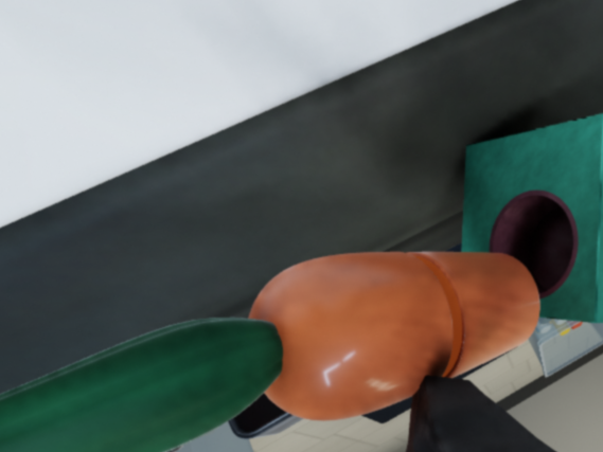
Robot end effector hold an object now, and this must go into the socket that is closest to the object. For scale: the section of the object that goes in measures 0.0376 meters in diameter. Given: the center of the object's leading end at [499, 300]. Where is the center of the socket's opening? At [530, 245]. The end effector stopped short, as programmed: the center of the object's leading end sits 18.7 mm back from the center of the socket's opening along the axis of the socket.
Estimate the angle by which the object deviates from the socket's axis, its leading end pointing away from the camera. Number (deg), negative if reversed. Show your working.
Leading end at [499, 300]
50 mm back along its center line: [377, 327]
If it were straight, that would be at [371, 301]
The difference has a component of 6.9 px nearer to the camera
At about 2.21 px/mm, that's 6.9 / 2.21 = 3.1 mm
Its tail end leans asin(3.1 / 50) = 4° that way, so its leading end points further from the camera
So: 4

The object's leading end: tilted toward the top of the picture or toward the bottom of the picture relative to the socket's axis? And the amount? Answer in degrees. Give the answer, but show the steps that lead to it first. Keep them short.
Leading end at [499, 300]
50 mm back along its center line: [377, 327]
If it were straight, that would be at [371, 301]
The difference has a component of 24.9 px toward the bottom of the picture
At about 3.85 px/mm, that's 24.9 / 3.85 = 6.5 mm
Its tail end leans asin(6.5 / 50) = 7° that way, so its leading end points toward the top of the picture
So: Up, 7 degrees

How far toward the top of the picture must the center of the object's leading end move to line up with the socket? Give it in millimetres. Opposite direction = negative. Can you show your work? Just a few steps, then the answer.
Leading end at [499, 300], socket at [530, 245]
Gap along the axis ≈ 18.7 mm
Pushed straight in, it lands at [532, 300]
Its miss has a component of 55.2 px toward the bottom of the picture
Scale that way ≈ 2.6 px/mm
Offset = 55.2 / 2.6 = 21.2 mm
So: 21.2

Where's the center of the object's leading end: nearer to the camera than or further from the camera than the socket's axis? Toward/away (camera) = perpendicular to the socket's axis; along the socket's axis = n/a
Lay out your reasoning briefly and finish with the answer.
Leading end at [499, 300], socket at [530, 245]
Gap along the axis ≈ 18.7 mm
Pushed straight in, it lands at [532, 300]
Its miss has a component of 6.6 px nearer to the camera
Scale that way ≈ 2.04 px/mm
Offset = 6.6 / 2.04 = 3.2 mm
So: Nearer
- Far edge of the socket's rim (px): [492, 244]
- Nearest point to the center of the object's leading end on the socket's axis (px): [497, 240]
